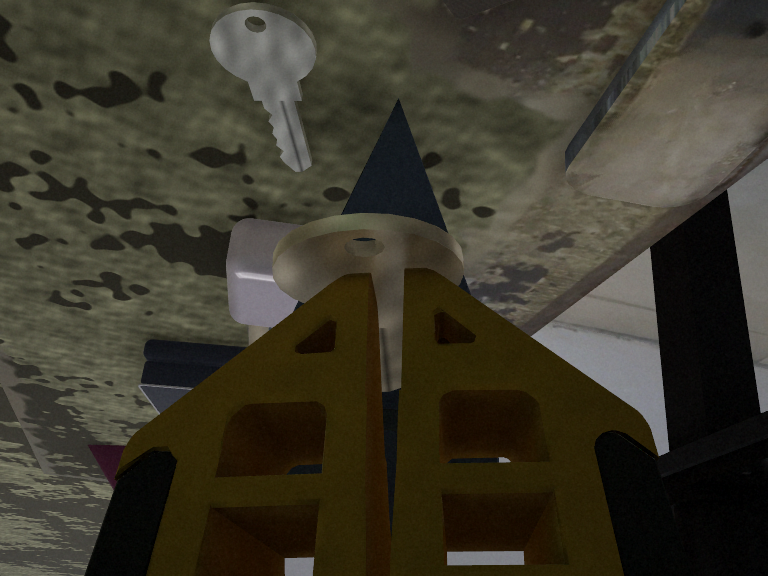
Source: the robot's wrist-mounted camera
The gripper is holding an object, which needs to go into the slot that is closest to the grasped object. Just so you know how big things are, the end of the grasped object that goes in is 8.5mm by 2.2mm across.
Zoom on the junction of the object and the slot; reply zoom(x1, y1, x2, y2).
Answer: zoom(320, 300, 470, 450)
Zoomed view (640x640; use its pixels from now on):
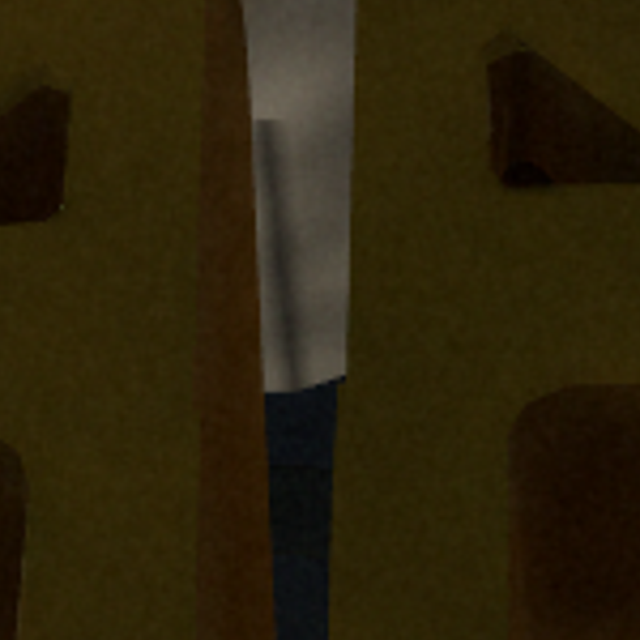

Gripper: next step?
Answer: Tilt the object's rear end 6 deg right and 3 deg away from the camera, pivoting on its leading end. Turn it 3 deg clockwise, as seen from its rear end. Shift the object 0.8 mm right. Then push it straight in.

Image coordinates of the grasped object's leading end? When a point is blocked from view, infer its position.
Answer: [282, 367]

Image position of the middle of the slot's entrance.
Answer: [270, 508]

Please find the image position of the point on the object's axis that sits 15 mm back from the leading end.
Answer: [264, 248]

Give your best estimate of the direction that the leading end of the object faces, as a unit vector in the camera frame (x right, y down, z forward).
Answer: [0.05, 0.43, 0.90]

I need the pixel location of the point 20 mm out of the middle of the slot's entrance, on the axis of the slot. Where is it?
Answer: [300, 370]

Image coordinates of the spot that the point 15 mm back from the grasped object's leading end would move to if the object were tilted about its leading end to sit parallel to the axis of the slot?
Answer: [308, 240]

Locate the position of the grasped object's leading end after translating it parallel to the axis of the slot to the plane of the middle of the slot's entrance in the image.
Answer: [256, 494]

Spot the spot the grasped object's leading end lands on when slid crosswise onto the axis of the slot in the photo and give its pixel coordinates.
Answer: [298, 383]
